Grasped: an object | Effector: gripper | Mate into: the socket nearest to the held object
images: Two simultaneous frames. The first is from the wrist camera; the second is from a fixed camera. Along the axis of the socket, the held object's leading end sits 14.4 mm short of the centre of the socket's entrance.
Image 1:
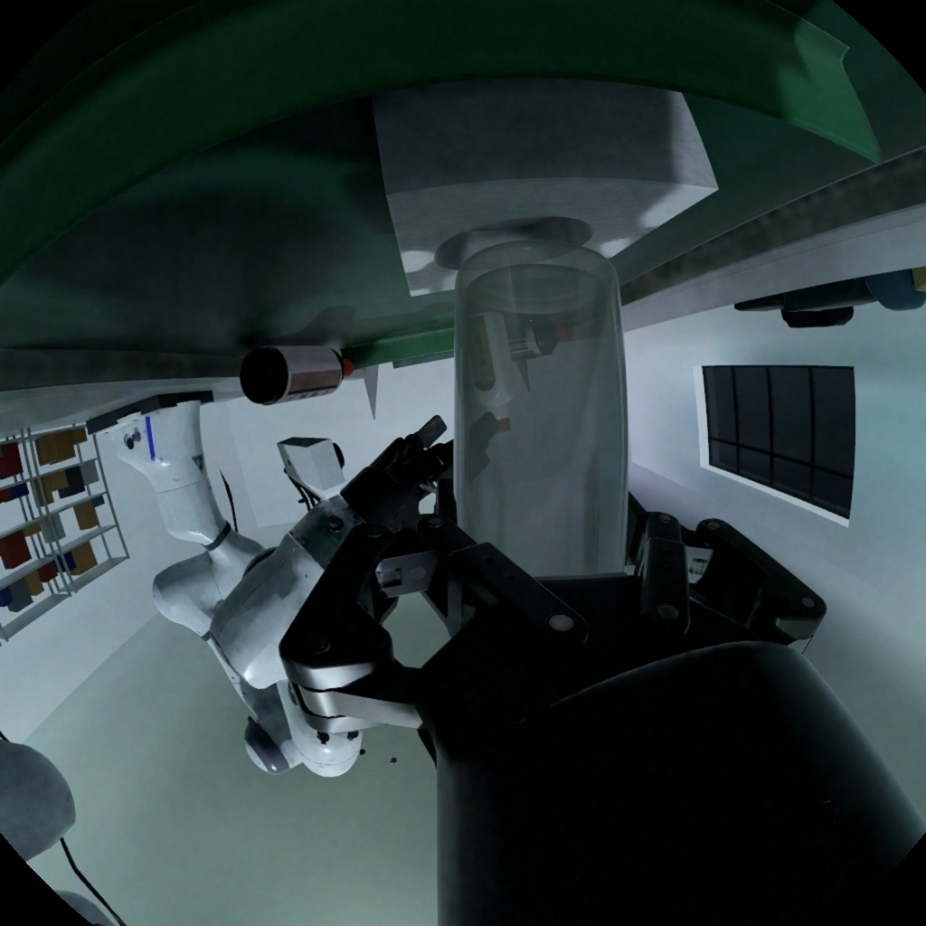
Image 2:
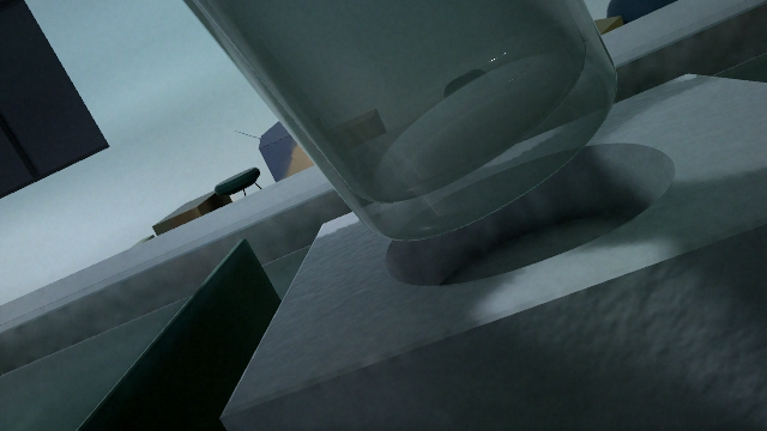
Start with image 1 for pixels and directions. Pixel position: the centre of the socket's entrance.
(513, 246)

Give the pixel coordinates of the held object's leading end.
(535, 276)

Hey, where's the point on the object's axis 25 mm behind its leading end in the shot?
(538, 332)

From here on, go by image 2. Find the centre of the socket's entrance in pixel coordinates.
(515, 205)

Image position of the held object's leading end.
(481, 147)

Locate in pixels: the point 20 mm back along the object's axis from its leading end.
(437, 78)

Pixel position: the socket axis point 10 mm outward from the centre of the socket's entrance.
(500, 166)

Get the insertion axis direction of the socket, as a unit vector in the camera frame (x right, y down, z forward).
[0.41, 0.88, 0.25]

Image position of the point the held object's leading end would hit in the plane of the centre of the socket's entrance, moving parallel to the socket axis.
(503, 201)

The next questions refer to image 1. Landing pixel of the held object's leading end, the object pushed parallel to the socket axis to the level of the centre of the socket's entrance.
(528, 244)

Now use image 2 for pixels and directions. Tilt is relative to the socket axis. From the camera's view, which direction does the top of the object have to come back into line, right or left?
Right

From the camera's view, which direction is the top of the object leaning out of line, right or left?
Left

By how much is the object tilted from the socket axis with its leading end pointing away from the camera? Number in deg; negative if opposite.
+11

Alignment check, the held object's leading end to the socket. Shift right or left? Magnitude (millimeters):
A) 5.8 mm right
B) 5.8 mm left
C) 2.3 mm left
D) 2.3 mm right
D

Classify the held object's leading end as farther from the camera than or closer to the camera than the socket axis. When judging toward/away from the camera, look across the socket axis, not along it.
Farther

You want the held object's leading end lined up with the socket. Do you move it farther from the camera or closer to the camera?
Closer
